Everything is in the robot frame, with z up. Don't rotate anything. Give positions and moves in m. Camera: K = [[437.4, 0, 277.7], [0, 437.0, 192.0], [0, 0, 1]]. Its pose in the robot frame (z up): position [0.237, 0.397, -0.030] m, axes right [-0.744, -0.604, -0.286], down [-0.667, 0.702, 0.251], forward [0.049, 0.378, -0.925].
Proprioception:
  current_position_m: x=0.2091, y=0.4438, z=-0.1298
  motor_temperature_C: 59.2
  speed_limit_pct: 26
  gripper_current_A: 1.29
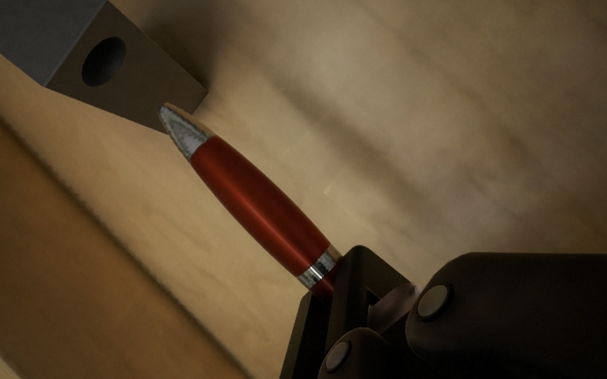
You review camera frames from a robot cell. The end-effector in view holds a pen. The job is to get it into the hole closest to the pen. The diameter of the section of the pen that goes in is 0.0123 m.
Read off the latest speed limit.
26%
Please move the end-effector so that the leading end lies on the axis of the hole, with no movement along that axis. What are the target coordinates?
x=0.2090, y=0.4452, z=-0.1337
